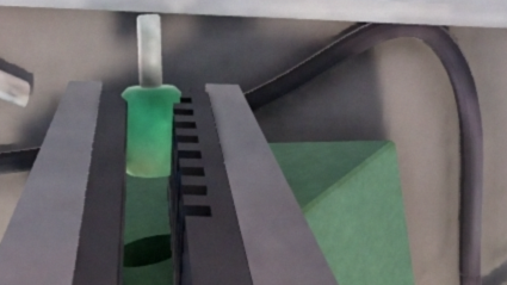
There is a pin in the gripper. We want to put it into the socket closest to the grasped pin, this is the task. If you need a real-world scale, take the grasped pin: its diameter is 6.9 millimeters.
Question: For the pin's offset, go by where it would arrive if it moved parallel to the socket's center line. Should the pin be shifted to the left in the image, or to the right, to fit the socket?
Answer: It should be shifted to the left.
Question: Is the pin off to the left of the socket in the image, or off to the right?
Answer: It's off to the right.
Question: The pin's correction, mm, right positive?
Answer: -2.5 mm
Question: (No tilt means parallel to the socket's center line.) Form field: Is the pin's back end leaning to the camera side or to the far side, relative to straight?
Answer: The back end leans 3° to the far side.
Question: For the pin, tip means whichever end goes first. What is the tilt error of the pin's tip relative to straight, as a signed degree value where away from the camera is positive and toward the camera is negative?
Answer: -3°
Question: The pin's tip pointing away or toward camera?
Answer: toward
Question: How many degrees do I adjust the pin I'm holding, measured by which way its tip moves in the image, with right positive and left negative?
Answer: 11°
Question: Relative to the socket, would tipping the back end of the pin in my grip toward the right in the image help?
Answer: No
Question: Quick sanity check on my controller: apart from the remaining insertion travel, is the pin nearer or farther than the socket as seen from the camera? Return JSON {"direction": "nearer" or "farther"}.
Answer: {"direction": "farther"}
